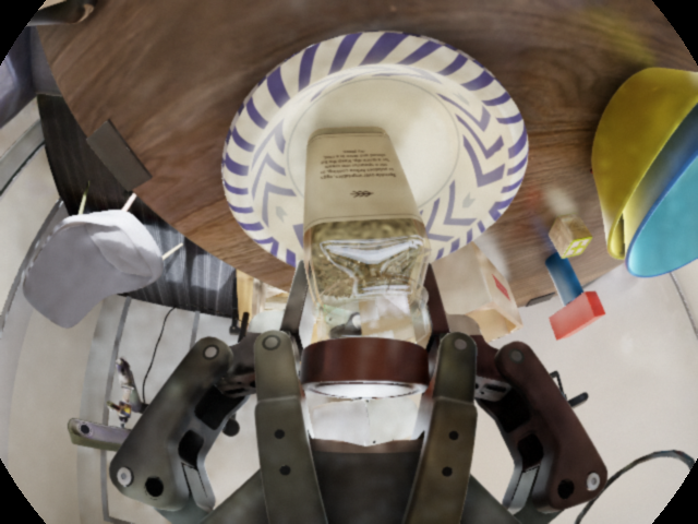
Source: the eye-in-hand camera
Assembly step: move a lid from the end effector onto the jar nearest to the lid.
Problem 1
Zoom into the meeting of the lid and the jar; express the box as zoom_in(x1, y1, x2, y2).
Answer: zoom_in(240, 210, 480, 450)
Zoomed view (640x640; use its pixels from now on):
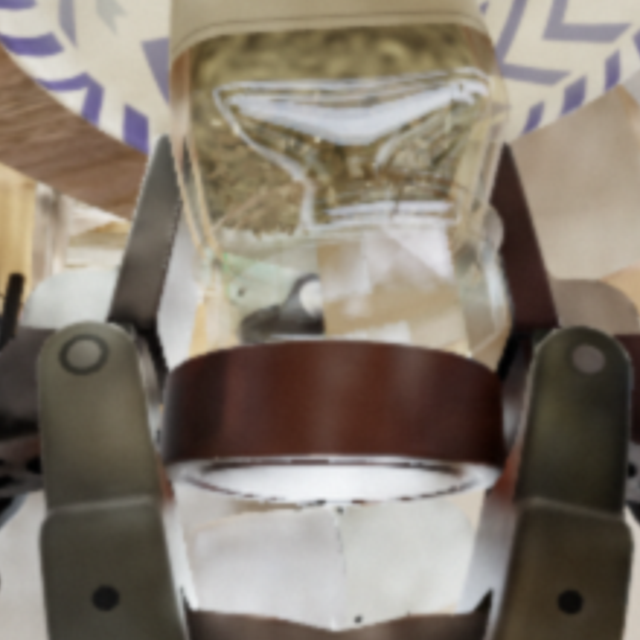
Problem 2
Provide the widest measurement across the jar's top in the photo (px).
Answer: 302 px
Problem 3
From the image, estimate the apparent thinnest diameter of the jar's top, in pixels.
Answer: 95 px
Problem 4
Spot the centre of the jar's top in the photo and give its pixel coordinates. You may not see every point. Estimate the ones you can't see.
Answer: (360, 348)
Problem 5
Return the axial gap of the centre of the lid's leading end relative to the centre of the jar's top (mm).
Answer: 3.7 mm
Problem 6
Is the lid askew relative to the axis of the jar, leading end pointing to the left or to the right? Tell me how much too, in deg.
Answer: right, 7°
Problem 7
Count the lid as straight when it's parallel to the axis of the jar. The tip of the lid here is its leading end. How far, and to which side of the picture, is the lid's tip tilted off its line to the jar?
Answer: 7° to the right
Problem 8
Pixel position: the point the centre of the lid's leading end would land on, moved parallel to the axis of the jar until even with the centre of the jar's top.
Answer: (329, 365)
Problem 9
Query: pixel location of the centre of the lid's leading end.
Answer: (332, 392)
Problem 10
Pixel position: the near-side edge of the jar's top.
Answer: (356, 291)
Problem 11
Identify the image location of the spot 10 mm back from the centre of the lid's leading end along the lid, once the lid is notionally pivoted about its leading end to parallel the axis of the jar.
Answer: (341, 467)
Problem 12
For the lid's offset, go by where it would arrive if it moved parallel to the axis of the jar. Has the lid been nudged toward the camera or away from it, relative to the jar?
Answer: Away from it
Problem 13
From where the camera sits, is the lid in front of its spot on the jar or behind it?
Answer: behind
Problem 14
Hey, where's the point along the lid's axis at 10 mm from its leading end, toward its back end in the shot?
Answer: (331, 468)
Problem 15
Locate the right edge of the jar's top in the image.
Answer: (507, 326)
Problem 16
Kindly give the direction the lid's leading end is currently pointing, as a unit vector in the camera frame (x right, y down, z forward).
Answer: [0.04, -0.82, 0.57]
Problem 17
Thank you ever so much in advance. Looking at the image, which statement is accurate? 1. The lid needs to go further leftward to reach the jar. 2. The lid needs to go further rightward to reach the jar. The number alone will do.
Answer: 2
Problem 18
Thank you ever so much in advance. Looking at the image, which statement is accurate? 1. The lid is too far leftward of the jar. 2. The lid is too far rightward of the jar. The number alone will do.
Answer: 1
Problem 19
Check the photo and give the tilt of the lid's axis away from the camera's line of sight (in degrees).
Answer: 75°
